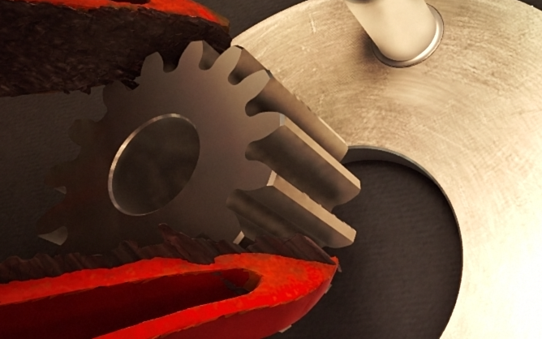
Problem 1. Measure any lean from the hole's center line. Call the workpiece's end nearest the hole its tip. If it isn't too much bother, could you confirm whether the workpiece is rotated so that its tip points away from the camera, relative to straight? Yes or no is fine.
No
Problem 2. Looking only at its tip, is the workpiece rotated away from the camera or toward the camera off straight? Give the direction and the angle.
Toward the camera, 4°
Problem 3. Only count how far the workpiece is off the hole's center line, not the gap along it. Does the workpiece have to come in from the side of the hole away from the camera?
Yes
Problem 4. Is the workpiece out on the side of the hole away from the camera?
Yes
